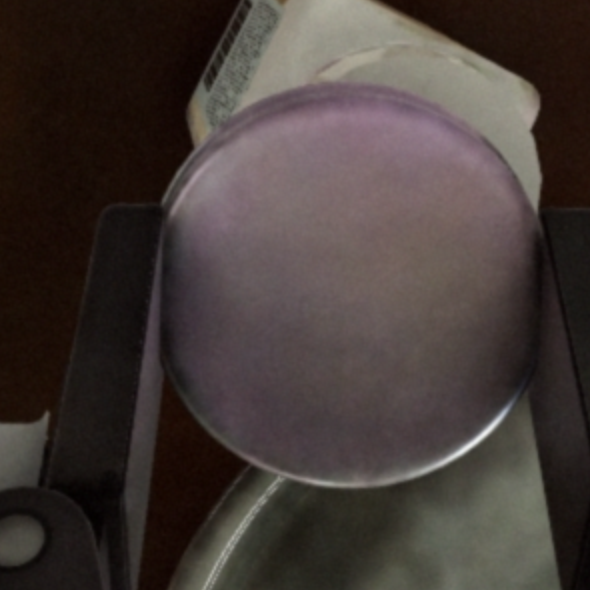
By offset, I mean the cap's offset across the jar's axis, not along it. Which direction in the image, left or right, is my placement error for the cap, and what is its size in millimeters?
Left, 14 mm

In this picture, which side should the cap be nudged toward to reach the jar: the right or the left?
It should be nudged toward the right.

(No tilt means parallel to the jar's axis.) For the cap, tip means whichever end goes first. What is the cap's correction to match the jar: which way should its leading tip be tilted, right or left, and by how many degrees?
Left, 6 degrees

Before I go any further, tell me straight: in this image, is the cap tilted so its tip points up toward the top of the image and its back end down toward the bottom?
No

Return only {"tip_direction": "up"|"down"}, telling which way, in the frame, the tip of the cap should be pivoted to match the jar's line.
{"tip_direction": "up"}

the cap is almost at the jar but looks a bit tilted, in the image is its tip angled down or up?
its tip is angled down.

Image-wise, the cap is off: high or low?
Low
